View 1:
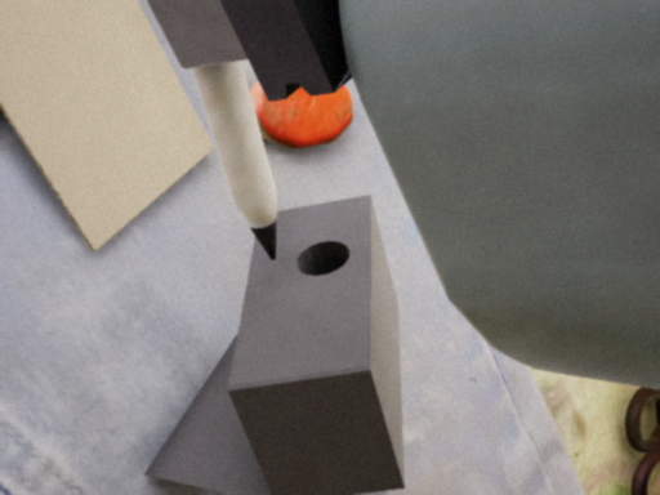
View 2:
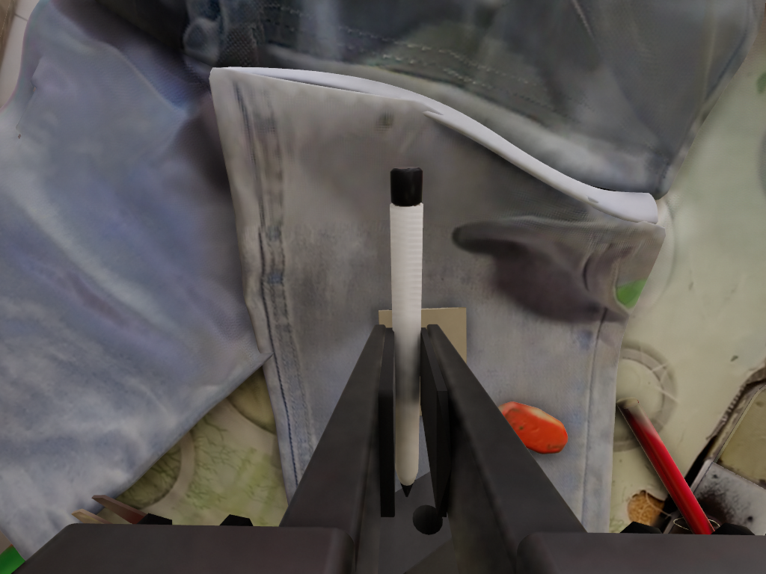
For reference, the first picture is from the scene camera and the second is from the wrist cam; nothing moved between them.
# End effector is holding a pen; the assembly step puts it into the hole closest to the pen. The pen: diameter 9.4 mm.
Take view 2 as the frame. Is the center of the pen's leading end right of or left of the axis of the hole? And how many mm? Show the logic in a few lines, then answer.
Leading end at (406, 497), hole at (427, 519)
Gap along the axis ≈ 3.9 mm
Pushed straight in, it lands at (406, 503)
Its miss has a component of 20.9 px left
Scale that way ≈ 2.35 px/mm
Offset = 20.9 / 2.35 = 8.9 mm
Answer: Left, 8.9 mm
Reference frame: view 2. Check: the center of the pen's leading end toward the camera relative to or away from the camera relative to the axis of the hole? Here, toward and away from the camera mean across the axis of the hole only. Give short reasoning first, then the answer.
View 2: leading end at (406, 497), hole at (427, 519)
View 1: leading end at (273, 260), hole at (323, 258)
Let g be the gap along the axis, d the offset away from view 2's camera, and s the offset to the right in view 2
s ≈ -8.9 mm
In view 2 it looks 7.0 mm out along the axis: 0.58 g + 0.81 d + 0.04 s = 7.0
In view 1 it looks 2.6 mm out along the axis: 0.82 g + 0.45 d + 0.37 s = 2.6
Solving: g = 3.6 mm, d = 6.5 mm
Answer: Away
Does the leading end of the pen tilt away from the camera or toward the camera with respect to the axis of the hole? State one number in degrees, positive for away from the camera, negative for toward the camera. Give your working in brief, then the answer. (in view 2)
If it were straight, the pen would be seen about 38° from end-on
It's seen about 35° from end-on
Its tail end leans 38 - 35 = 3° toward the camera, so its leading end points away from the camera
Answer: 3
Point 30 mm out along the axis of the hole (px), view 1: (289, 147)
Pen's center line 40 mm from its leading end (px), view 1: (229, 108)
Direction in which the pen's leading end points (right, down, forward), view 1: [0.19, 0.77, 0.61]
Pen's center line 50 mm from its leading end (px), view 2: (406, 408)
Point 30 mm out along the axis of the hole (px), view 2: (429, 465)
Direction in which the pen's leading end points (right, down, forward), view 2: [0.03, 0.92, 0.39]
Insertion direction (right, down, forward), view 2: [0.02, 0.94, 0.34]
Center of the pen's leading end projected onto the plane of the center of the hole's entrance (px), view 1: (278, 273)
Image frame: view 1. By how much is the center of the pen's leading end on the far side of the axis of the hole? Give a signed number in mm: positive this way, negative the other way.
-0.5
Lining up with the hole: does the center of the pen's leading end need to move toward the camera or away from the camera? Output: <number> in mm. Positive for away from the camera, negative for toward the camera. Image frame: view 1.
0.5
